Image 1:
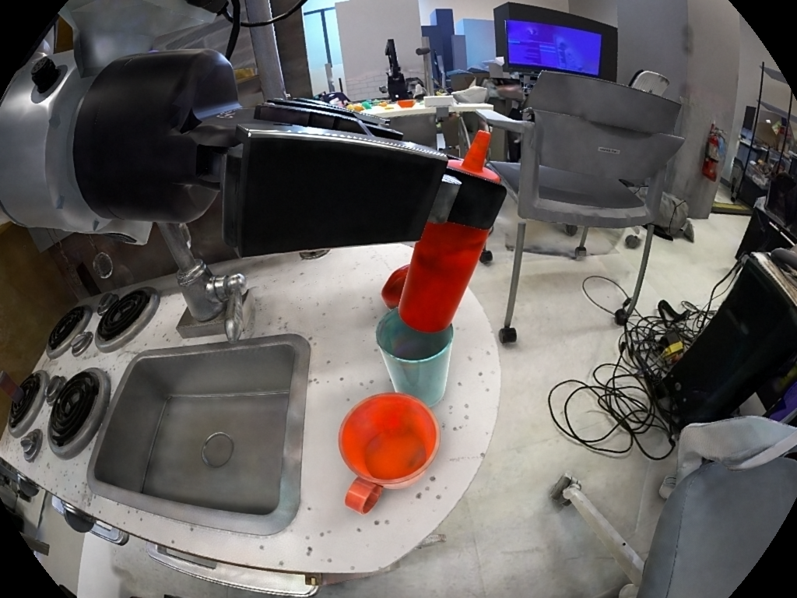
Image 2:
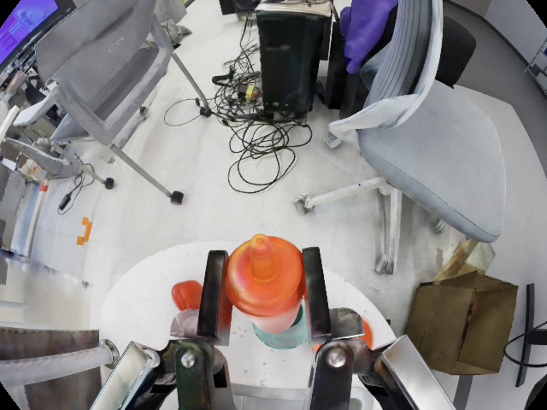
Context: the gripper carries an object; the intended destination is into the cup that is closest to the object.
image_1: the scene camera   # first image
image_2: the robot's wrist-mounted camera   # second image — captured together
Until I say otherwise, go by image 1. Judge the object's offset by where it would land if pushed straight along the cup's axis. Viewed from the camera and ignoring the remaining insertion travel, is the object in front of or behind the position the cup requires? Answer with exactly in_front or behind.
behind
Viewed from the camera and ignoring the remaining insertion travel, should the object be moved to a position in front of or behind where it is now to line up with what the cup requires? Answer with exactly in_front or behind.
in_front
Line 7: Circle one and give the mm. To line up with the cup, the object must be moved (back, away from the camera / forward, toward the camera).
Forward, toward the camera, 8.6 mm
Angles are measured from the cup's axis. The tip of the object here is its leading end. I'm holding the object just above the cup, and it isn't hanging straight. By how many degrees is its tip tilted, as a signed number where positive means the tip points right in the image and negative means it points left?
-13°
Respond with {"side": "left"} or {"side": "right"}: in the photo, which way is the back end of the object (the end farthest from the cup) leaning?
{"side": "right"}
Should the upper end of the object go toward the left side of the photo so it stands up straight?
Yes
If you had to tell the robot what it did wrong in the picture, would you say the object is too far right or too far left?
I'd say it's too far right.
